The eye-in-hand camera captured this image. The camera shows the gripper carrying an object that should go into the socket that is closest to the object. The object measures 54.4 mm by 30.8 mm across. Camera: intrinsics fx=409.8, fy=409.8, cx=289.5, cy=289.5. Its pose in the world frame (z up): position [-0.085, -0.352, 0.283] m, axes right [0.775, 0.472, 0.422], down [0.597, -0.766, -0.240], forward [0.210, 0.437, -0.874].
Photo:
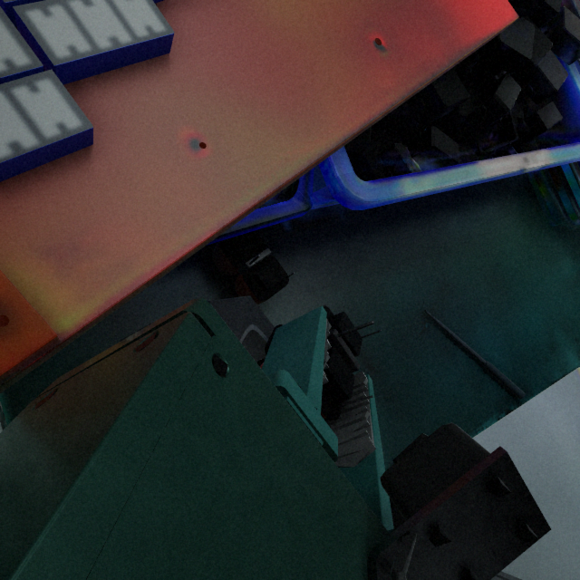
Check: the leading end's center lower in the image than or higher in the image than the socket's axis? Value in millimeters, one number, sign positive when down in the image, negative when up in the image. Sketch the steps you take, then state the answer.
Leading end at [278, 375], socket at [254, 381]
Gap along the axis ≈ 12.7 mm
Pushed straight in, it lands at [258, 383]
Its miss has a component of 3.6 px down in the image
Scale that way ≈ 2.07 px/mm
Offset = 3.6 / 2.07 = 1.7 mm
Answer: 1.7

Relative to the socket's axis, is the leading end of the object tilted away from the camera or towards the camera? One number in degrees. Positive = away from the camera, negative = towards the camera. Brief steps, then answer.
If it were straight, the object would be seen about 57° from end-on
It's seen about 56° from end-on
Its tail end leans 57 - 56 = 1° towards the camera, so its leading end points away from the camera
Answer: 1

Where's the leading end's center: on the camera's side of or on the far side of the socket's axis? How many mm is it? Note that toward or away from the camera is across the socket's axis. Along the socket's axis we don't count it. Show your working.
Leading end at [278, 375], socket at [254, 381]
Gap along the axis ≈ 12.7 mm
Pushed straight in, it lands at [258, 383]
Its miss has a component of 3.7 px away from the camera
Scale that way ≈ 1.22 px/mm
Offset = 3.7 / 1.22 = 3.0 mm
Answer: 3.0 mm to the far side

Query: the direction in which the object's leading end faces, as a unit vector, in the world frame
[-0.29, -0.46, -0.84]

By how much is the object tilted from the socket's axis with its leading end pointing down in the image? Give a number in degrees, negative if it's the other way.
-1

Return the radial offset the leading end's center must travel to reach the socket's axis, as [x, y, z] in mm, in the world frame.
[-3.0, -0.8, 1.5]

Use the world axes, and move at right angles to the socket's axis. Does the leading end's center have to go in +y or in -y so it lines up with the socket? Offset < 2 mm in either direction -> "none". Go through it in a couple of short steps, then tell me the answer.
Move down in the image ≈ -1.8 mm, along [0.78, -0.62, 0.08]
Move away from the camera ≈ -3.0 mm, along [0.55, 0.62, -0.55]
y: -1.8 × -0.62 + -3.0 × 0.62 = -0.7 mm
Answer: none

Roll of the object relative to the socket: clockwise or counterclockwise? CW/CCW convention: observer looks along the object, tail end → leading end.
clockwise

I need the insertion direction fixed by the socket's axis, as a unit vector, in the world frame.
[-0.29, -0.47, -0.83]

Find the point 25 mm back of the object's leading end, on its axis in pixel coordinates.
[322, 360]

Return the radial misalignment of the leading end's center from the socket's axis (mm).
3.5
